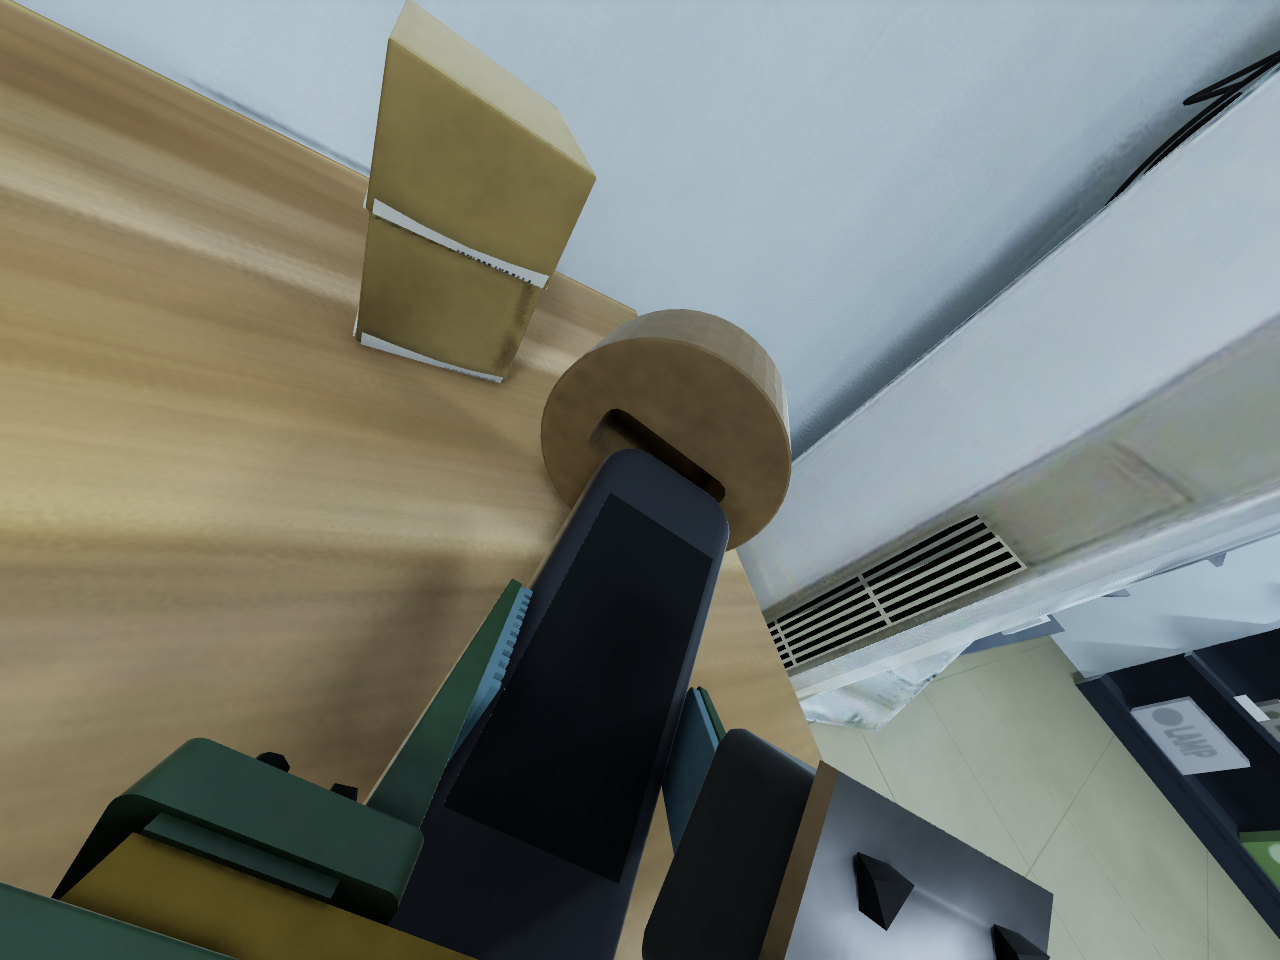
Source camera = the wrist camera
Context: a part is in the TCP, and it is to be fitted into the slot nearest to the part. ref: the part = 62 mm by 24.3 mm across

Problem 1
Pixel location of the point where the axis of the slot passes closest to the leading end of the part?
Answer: (654, 472)
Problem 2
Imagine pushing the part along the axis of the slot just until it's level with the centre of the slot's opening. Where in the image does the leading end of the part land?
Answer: (672, 477)
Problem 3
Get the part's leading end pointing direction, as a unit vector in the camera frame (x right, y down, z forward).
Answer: [0.35, -0.72, 0.60]
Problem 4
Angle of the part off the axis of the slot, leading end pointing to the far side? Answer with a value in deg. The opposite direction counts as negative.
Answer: -16
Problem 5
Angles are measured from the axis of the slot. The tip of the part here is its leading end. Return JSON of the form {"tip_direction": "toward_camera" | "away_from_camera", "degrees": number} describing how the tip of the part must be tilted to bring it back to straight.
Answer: {"tip_direction": "away_from_camera", "degrees": 16}
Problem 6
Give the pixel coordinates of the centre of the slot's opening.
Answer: (656, 467)
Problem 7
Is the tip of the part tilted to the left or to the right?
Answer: The tip is tilted to the right.
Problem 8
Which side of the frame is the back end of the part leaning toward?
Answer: Left
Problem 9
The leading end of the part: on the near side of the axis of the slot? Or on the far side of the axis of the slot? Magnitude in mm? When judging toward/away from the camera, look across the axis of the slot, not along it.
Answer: far side, 2 mm
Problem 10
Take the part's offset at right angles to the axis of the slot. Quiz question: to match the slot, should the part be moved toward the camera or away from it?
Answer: Toward it
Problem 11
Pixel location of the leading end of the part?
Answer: (670, 482)
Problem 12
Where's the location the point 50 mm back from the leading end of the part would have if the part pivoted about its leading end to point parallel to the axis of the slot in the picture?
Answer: (641, 562)
